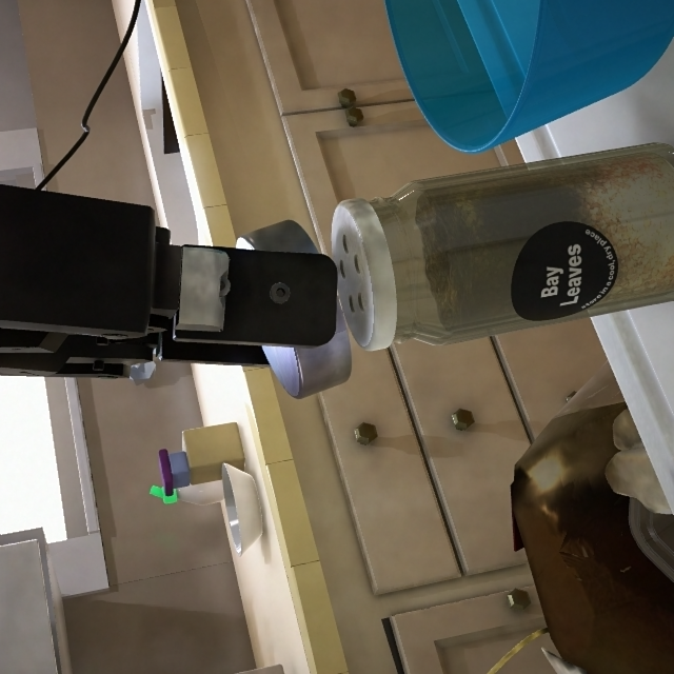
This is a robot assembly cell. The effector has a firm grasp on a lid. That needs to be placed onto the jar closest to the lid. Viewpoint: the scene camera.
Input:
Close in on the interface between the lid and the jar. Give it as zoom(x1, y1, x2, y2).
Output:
zoom(140, 110, 470, 440)
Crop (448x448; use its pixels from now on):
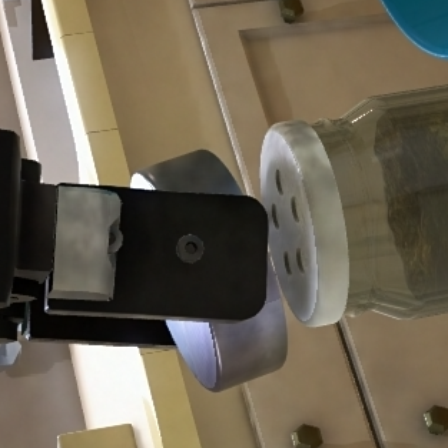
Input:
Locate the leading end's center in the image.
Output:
[240, 259]
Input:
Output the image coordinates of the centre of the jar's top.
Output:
[287, 226]
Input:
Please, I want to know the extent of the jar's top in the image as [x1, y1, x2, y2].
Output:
[258, 124, 319, 328]
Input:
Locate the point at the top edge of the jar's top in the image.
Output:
[269, 123]
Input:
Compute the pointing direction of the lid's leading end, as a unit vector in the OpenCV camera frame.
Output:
[0.91, -0.33, 0.24]
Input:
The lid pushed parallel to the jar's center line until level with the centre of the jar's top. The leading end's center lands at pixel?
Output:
[279, 252]
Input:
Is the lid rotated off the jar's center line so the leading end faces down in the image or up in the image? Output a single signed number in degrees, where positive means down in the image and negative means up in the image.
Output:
-9
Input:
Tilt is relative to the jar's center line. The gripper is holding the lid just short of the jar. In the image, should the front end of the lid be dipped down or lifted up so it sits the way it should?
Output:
down
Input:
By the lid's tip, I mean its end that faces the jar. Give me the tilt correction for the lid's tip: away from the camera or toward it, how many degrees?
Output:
Toward the camera, 2°
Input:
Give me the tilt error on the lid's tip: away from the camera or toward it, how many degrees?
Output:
Away from the camera, 2°
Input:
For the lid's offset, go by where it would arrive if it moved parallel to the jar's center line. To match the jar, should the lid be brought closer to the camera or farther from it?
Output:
Closer
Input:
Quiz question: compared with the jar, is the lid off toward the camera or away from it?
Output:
Away from it
